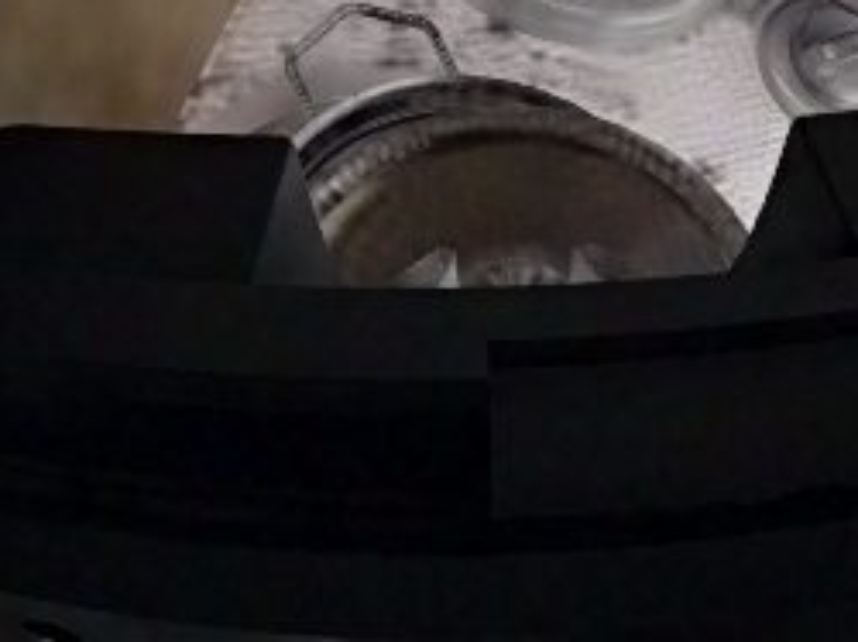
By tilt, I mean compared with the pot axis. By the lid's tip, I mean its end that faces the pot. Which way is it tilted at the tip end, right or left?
right

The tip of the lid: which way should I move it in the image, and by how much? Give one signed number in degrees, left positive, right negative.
16°

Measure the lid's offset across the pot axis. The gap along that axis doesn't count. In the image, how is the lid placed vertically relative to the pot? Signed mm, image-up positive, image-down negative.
-13.3 mm

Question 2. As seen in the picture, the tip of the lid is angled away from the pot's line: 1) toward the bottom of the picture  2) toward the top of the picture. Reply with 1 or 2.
1

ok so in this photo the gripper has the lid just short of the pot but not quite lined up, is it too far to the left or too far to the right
too far to the left

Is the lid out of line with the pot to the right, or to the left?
left
